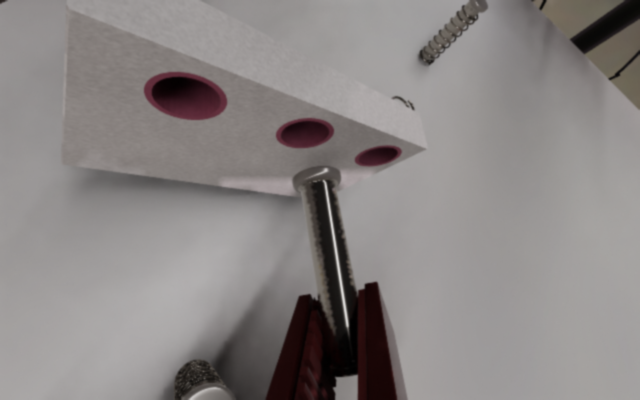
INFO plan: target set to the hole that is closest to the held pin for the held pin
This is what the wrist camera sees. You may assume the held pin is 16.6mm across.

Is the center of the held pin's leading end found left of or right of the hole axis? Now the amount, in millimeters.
2.1 mm right
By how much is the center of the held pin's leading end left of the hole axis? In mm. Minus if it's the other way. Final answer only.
-2.1
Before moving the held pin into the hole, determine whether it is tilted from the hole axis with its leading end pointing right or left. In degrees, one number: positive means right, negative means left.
-3
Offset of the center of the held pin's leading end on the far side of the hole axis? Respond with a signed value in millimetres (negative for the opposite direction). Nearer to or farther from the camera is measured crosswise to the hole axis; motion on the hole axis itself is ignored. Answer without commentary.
-0.2
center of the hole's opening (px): [305, 134]
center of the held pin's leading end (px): [316, 175]
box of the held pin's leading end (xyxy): [291, 164, 340, 185]
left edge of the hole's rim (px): [281, 137]
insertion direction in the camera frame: [-0.11, -0.95, 0.30]
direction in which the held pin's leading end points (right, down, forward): [-0.17, -0.94, 0.31]
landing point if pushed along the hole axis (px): [311, 133]
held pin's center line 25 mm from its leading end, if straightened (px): [324, 249]
